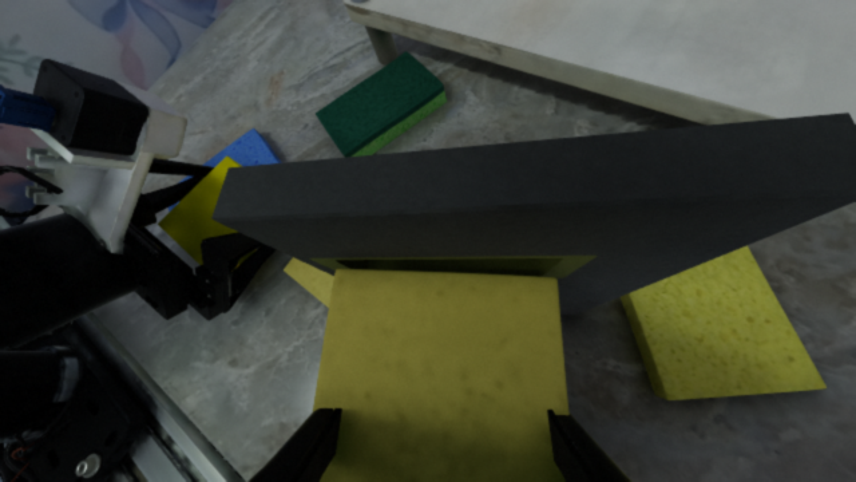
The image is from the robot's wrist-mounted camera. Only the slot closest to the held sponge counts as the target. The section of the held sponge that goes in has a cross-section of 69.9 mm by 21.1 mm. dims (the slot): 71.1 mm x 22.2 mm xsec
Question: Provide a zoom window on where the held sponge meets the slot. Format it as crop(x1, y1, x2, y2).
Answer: crop(290, 112, 660, 482)
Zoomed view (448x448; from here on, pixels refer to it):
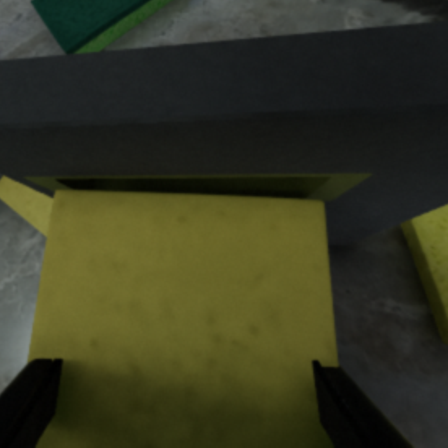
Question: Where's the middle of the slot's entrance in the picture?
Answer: (187, 189)
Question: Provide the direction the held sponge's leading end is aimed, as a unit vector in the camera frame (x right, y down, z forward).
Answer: [0.05, -0.92, 0.38]
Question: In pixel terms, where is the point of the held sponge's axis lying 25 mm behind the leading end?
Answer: (183, 296)
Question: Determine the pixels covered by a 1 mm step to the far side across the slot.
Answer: 0.9
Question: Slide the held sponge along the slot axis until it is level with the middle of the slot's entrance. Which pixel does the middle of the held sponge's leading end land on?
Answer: (186, 191)
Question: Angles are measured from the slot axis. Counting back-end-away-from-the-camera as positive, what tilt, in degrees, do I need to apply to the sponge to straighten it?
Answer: 3 degrees
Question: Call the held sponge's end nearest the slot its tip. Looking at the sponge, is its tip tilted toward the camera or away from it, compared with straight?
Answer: away
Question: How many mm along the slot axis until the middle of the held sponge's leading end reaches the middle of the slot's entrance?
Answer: 3.3 mm
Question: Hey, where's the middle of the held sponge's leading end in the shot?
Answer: (186, 202)
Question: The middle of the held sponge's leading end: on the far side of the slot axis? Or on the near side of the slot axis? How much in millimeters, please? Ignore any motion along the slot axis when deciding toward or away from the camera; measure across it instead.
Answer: 2.7 mm to the far side
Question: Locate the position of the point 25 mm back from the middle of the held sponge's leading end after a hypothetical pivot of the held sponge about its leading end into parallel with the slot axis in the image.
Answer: (183, 296)
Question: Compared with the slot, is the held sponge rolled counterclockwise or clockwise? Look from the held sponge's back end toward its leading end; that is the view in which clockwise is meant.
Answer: clockwise
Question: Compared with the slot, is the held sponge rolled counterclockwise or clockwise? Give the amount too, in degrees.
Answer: 10 degrees clockwise
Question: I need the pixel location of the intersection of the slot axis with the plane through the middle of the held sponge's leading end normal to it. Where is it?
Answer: (186, 200)
